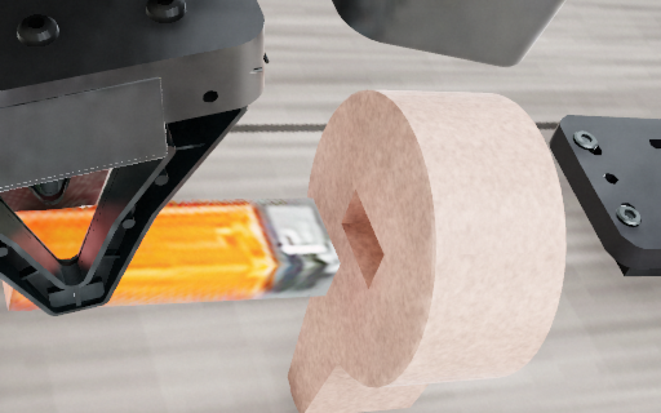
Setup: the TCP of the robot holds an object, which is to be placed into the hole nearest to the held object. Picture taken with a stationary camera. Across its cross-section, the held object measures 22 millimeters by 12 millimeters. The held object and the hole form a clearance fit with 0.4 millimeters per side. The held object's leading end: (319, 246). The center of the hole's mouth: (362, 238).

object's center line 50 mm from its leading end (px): (123, 252)
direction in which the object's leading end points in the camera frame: [0.90, -0.01, 0.43]
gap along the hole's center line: 13 mm
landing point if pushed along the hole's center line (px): (364, 245)
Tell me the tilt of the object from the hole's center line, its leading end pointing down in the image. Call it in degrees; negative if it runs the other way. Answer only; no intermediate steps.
0.0
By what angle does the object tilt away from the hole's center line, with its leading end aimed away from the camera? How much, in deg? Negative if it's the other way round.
1.4
